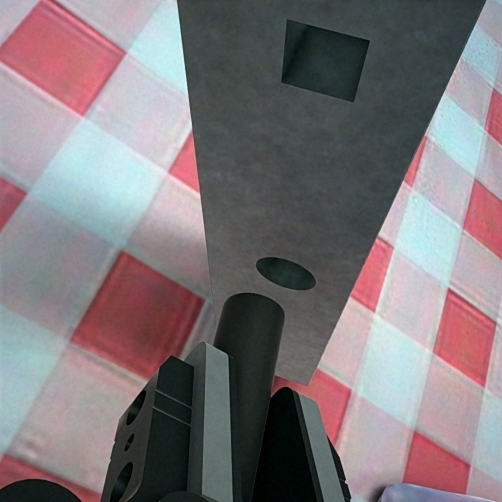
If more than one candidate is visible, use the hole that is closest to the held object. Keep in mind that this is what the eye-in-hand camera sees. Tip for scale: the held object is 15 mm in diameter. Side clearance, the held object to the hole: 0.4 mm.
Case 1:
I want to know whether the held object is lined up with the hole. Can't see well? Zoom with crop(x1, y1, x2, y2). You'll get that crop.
crop(200, 180, 440, 420)
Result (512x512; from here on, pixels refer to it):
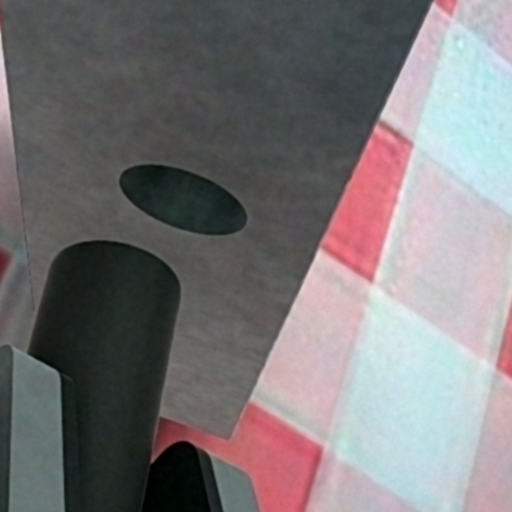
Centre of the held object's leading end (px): (114, 283)
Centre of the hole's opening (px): (182, 201)
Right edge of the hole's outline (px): (245, 224)
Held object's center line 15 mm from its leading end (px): (88, 401)
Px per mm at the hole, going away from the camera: 3.6
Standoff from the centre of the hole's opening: 14 mm
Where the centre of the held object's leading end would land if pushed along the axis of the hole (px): (155, 175)

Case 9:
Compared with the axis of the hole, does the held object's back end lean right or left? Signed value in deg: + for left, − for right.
-7

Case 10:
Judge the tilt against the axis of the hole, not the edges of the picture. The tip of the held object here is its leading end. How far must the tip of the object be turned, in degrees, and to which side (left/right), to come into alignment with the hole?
7 degrees, right

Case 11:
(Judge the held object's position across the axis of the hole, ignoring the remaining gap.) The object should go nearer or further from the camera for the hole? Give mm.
Further, 4 mm.

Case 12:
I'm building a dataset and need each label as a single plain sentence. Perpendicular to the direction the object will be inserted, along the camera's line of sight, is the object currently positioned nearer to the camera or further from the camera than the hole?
It is positioned nearer to the camera.

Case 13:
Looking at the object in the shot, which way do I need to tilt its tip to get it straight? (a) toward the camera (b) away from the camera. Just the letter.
a

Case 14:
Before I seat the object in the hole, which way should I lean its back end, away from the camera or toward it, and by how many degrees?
Away from the camera, by 16 degrees.
